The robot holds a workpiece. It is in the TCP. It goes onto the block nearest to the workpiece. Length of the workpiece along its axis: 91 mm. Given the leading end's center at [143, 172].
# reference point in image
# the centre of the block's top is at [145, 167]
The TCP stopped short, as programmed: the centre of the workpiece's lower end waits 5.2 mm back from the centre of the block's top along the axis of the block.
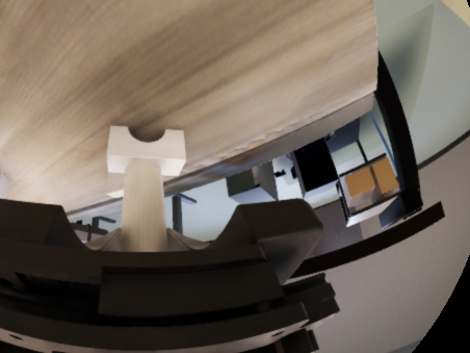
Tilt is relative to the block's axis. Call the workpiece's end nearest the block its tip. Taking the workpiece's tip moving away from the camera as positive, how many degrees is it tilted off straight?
15°
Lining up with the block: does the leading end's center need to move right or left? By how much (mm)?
Right, 1.6 mm
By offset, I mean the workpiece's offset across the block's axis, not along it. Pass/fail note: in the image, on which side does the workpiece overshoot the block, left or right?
Left
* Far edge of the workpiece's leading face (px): [143, 184]
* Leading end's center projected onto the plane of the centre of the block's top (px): [143, 167]
